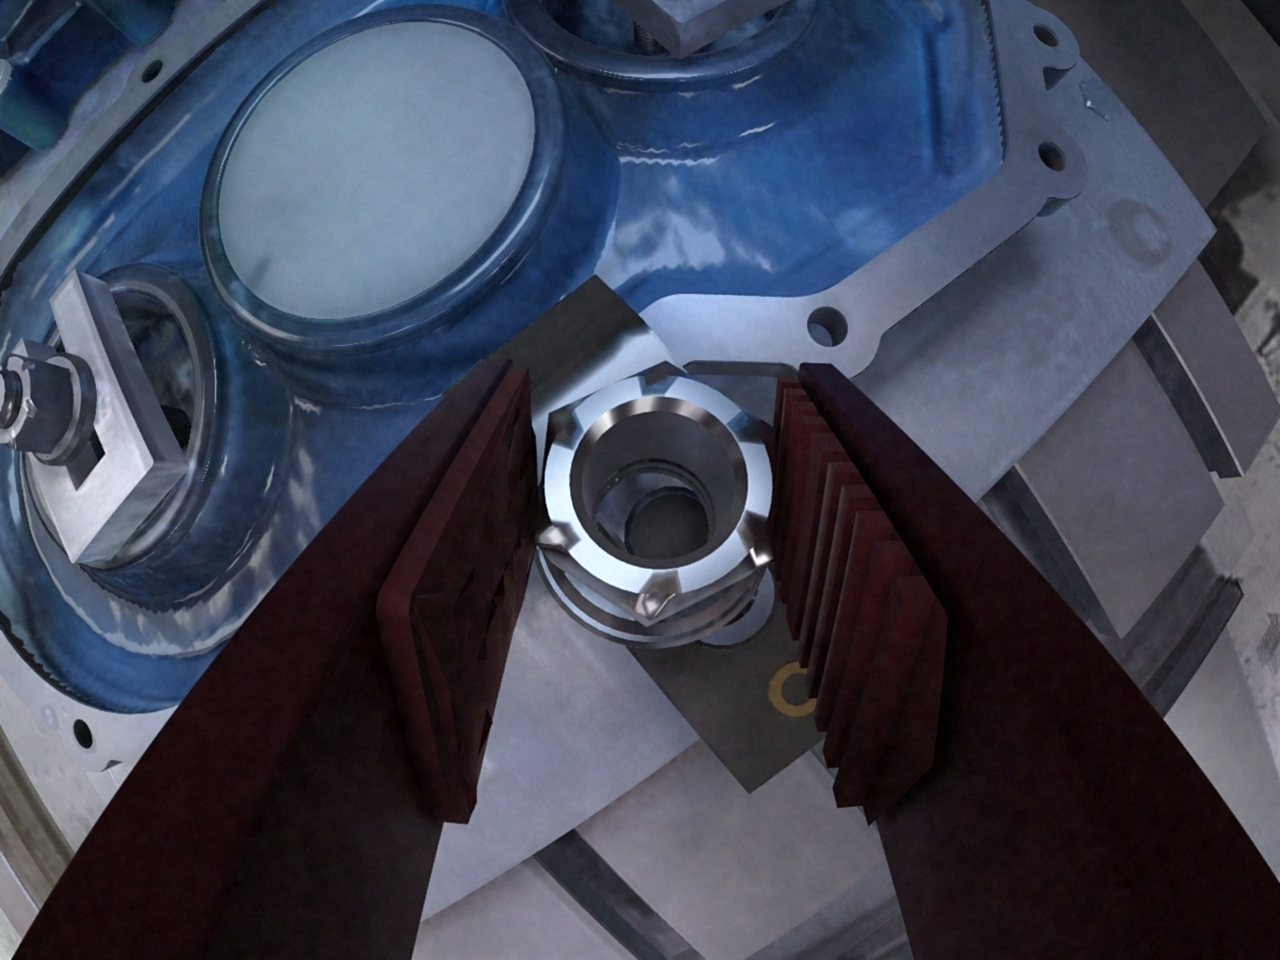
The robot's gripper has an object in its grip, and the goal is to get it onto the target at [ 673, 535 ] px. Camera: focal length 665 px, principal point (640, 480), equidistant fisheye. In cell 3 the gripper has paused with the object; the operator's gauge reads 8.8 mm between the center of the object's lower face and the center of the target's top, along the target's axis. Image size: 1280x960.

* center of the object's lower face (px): (652, 528)
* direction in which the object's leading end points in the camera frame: [-0.01, 0.26, 0.97]
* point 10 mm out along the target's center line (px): (675, 538)
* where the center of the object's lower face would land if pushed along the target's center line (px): (652, 526)
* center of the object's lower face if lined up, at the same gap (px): (675, 538)
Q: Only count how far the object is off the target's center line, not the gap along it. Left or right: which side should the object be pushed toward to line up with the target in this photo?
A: right
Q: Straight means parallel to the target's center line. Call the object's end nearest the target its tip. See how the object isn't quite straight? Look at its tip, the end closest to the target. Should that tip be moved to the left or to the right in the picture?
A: Right
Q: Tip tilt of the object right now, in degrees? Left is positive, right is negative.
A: +1.7°
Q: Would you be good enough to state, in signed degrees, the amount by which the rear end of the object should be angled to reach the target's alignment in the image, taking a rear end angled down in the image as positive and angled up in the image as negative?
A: +12.0°
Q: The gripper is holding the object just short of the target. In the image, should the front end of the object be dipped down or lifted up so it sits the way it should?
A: up
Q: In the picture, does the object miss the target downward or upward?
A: It misses upward in the picture.
